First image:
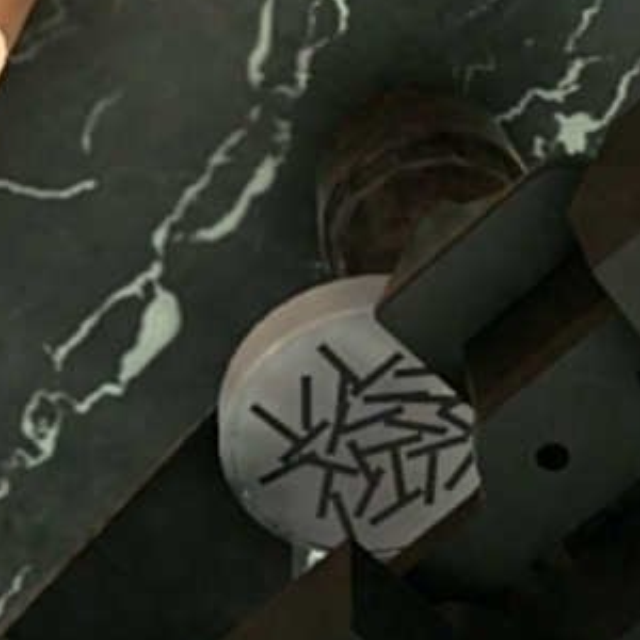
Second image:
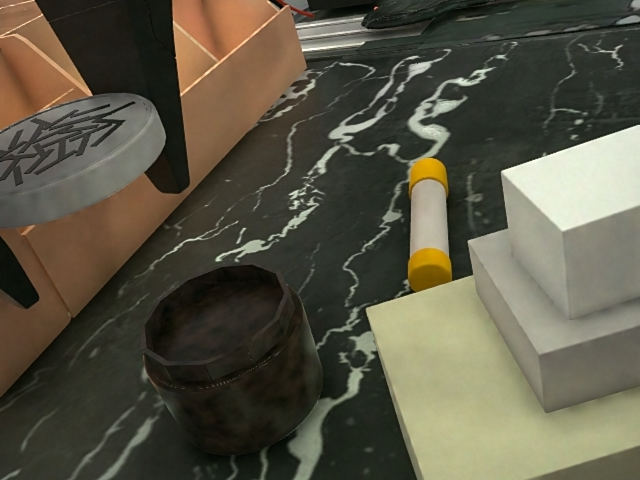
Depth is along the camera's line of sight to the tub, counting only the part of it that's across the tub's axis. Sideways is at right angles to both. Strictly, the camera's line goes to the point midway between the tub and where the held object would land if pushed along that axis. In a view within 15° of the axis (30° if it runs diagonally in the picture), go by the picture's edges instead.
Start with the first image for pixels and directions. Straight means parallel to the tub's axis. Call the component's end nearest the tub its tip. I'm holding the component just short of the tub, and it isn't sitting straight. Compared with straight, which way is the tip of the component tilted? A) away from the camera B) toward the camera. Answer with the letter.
B

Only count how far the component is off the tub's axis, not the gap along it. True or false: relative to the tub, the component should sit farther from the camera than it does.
True

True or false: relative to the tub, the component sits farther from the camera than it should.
False

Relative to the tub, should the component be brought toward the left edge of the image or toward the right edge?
It should be brought toward the right edge.

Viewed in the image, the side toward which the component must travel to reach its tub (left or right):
Right
